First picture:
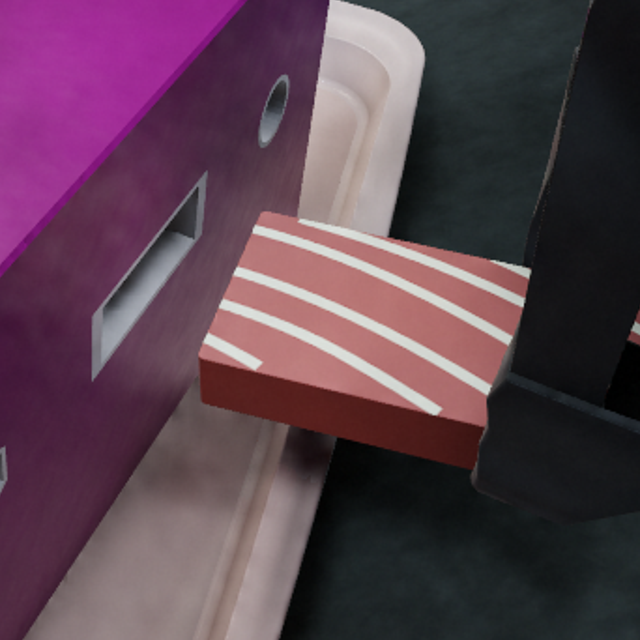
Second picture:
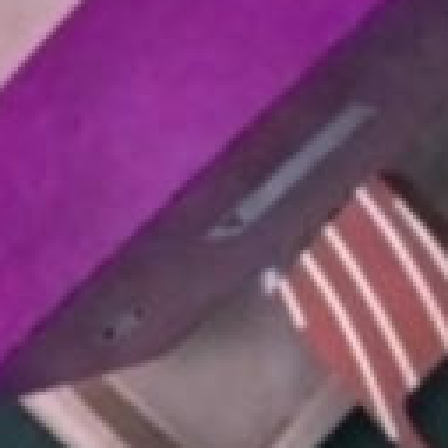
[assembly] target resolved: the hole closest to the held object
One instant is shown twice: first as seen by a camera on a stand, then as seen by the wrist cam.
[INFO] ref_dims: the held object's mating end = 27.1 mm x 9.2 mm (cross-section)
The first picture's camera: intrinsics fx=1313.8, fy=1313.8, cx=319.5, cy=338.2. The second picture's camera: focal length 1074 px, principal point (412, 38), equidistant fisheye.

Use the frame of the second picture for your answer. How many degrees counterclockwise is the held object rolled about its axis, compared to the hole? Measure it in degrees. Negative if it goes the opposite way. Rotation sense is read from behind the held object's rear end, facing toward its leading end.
6
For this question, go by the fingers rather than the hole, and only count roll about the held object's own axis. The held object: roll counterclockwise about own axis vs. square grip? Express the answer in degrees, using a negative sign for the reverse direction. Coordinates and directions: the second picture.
6
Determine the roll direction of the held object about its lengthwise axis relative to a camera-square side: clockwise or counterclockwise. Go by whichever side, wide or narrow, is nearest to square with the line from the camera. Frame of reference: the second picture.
Counterclockwise
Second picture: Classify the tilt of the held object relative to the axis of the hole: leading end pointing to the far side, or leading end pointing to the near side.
Far side
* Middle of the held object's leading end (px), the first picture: (230, 303)
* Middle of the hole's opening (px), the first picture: (152, 271)
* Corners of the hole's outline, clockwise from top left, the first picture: (199, 184), (194, 239), (101, 364), (102, 308)
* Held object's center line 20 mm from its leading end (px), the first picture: (377, 337)
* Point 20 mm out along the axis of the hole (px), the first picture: (290, 322)
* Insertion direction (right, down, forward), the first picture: [-0.92, -0.34, 0.17]
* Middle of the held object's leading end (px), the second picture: (333, 231)
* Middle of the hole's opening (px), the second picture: (290, 173)
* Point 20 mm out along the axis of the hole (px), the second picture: (366, 274)
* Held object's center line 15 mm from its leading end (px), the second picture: (395, 302)
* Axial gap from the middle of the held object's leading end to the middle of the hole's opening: 11 mm
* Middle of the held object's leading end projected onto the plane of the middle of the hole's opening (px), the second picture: (291, 174)
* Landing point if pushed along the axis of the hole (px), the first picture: (151, 274)
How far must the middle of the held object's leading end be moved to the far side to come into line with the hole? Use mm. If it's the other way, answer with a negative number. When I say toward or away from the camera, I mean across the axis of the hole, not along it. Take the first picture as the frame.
0
